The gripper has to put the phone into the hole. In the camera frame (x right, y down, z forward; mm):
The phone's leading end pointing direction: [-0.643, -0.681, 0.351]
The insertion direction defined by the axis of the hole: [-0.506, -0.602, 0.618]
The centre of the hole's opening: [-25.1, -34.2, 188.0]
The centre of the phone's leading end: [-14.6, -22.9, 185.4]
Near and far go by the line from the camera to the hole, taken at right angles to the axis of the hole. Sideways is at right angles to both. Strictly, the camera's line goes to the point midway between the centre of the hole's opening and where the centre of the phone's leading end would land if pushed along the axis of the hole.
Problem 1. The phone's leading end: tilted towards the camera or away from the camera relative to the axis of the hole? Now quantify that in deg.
Towards, 17.7°

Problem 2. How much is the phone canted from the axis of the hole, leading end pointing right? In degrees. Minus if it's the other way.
-2.6

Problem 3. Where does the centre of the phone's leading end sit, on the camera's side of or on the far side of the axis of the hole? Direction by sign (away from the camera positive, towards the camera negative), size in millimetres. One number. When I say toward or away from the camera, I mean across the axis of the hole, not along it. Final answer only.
7

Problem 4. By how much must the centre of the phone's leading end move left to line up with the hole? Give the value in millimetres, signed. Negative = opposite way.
1
